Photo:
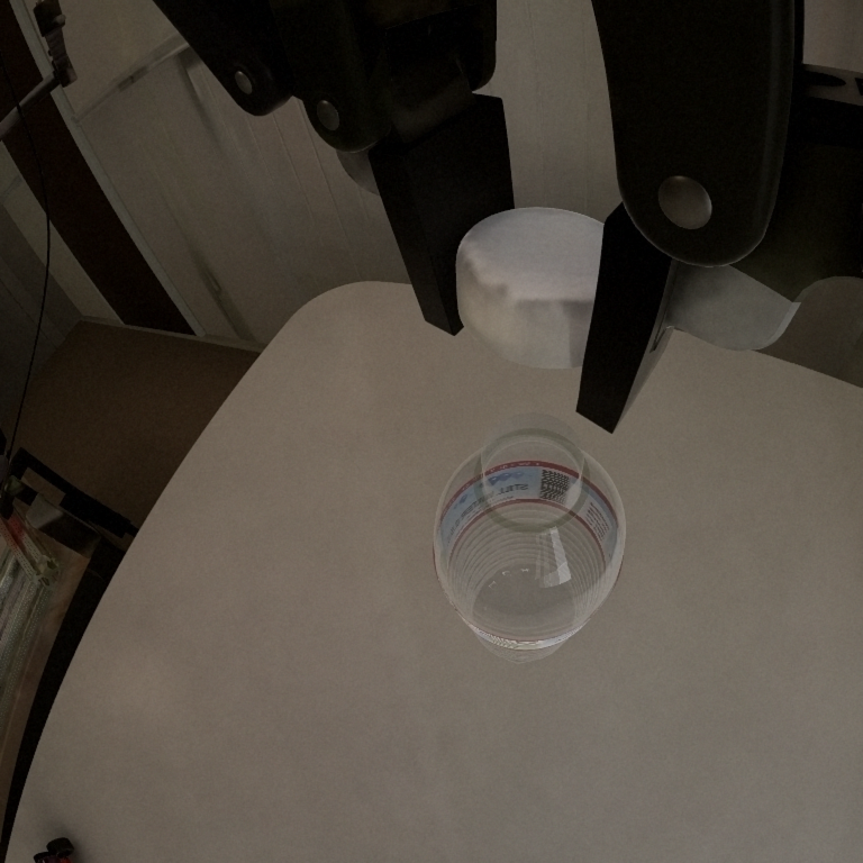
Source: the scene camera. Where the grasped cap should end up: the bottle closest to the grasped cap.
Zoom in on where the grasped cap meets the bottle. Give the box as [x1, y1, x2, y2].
[360, 230, 770, 640]
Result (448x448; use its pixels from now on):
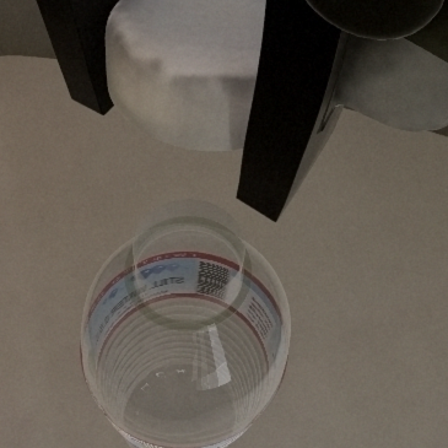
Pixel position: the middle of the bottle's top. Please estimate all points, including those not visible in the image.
[188, 245]
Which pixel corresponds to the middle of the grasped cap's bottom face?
[202, 82]
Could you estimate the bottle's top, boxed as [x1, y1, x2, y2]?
[132, 199, 245, 296]
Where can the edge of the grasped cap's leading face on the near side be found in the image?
[202, 153]
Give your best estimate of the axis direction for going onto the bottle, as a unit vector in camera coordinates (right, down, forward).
[0.18, 0.56, 0.81]
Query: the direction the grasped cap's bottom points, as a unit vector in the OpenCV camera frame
[0.11, 0.53, 0.84]
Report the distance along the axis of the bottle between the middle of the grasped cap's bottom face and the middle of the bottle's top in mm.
34 mm
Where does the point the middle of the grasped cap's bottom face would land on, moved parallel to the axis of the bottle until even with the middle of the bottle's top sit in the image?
[198, 212]
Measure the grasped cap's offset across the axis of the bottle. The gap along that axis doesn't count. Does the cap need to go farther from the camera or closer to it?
Closer to the camera, by 8 mm.
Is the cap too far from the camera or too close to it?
Too far from the camera, by 8 mm.
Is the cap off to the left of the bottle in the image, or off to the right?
It's off to the right.
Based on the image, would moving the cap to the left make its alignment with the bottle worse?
No
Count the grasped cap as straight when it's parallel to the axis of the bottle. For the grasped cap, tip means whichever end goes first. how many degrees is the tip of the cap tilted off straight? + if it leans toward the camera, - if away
-2°
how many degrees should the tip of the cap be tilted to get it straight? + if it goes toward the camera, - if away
+2°
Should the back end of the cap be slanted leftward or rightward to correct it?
It should be slanted leftward.
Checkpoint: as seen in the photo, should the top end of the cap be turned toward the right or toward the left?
left
